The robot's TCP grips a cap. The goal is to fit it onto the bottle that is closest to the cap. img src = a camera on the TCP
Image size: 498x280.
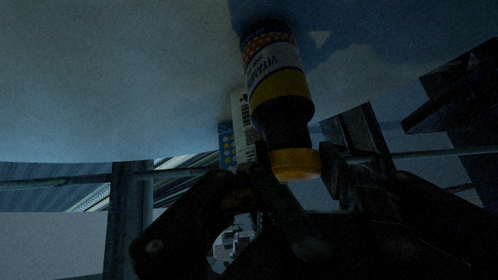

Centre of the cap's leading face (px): (290, 155)
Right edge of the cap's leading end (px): (320, 153)
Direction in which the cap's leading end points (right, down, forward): [-0.03, -0.96, 0.29]
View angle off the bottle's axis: 69.9°
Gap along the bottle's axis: 0.0037 m
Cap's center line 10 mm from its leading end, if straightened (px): (293, 169)
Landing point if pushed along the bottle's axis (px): (289, 150)
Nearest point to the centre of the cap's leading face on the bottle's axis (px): (290, 155)
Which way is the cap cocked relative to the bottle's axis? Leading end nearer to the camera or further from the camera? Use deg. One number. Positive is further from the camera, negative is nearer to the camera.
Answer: -5.7
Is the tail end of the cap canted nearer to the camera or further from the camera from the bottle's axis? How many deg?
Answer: 5.7° further
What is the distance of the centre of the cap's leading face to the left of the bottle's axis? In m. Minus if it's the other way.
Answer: 0.0004
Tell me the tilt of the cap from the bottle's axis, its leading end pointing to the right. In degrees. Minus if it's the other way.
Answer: 6.8
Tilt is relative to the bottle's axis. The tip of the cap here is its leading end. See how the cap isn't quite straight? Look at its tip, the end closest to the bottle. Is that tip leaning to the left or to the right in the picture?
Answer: Right
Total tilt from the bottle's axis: 8.9°
